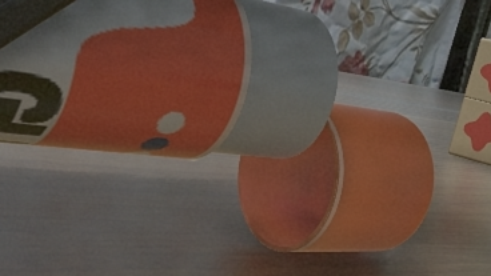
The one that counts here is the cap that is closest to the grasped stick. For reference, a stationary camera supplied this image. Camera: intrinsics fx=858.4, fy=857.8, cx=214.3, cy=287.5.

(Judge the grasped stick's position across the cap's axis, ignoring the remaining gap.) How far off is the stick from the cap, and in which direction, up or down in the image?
15 mm up

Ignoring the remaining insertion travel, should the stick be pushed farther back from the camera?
Yes.
